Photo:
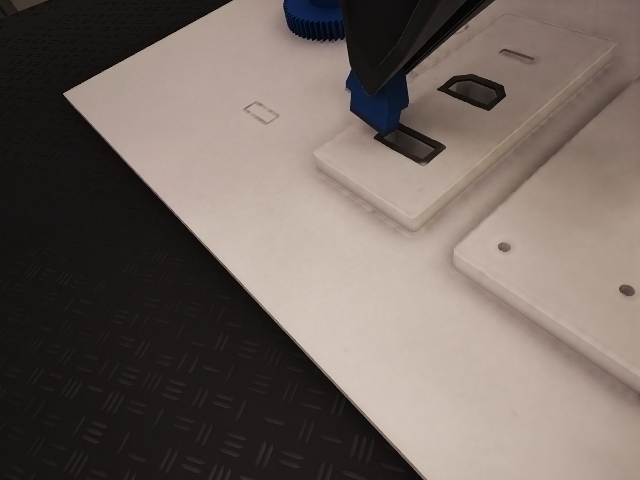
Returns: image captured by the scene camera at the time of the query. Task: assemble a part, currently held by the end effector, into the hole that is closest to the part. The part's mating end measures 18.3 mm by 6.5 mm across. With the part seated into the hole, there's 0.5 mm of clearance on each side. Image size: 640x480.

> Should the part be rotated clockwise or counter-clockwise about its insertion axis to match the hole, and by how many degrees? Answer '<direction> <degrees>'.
counter-clockwise 3
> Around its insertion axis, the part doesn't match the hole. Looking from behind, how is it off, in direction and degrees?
Clockwise by 3°
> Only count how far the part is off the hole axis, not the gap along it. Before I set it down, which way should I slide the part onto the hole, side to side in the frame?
Right
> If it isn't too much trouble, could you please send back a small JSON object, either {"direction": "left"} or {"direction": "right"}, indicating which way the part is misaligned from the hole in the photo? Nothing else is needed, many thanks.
{"direction": "left"}
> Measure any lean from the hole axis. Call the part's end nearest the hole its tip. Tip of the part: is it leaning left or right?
Left.
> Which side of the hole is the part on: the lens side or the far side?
the far side
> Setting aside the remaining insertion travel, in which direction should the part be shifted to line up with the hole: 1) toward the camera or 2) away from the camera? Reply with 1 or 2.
1
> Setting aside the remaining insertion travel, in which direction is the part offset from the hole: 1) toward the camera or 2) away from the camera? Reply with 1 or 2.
2
